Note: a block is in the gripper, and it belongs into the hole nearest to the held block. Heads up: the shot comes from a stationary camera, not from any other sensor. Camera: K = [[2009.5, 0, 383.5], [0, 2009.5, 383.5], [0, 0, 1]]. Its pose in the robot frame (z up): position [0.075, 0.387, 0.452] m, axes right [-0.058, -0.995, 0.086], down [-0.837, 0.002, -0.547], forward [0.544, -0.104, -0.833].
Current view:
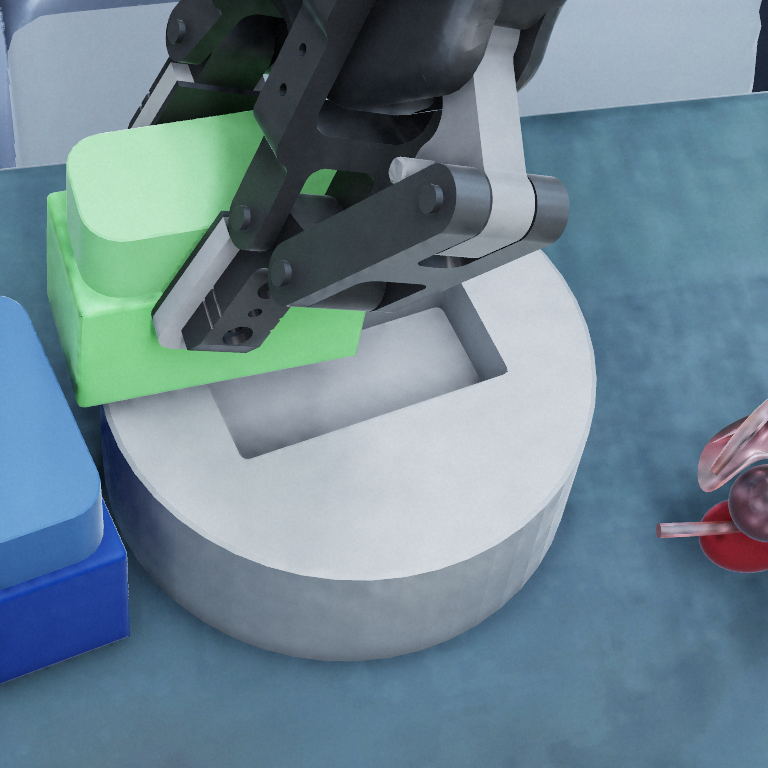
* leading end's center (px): [202, 324]
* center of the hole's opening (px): [349, 356]
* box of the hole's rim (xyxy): [186, 260, 511, 461]
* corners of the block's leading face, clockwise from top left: [45, 290], [318, 243], [358, 357], [77, 410]
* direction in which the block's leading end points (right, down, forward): [-0.13, 0.53, 0.84]

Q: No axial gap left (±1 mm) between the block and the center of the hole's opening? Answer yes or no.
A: no
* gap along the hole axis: 0.6 cm
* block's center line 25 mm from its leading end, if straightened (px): [203, 258]
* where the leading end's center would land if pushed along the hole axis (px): [201, 338]

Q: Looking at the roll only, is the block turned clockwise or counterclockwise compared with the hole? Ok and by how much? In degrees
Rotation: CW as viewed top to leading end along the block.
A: 7° clockwise

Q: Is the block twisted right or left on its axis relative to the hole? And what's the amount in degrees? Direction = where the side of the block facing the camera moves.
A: 7° left

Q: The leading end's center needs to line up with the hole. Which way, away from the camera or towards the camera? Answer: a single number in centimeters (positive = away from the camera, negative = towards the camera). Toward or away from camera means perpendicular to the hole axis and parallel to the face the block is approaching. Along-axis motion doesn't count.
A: -0.2

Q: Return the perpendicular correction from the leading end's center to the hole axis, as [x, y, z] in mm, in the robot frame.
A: [-5.1, -33.7, 0.0]

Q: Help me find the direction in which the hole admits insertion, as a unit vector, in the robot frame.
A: [0.00, 0.00, -1.00]

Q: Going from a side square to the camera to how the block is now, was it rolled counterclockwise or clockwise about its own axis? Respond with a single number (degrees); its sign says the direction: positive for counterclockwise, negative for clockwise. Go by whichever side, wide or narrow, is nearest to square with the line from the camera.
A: 19

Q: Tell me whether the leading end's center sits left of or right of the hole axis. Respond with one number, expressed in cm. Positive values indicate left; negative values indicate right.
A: 3.4

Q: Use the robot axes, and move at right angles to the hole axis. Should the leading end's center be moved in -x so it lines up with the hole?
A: yes
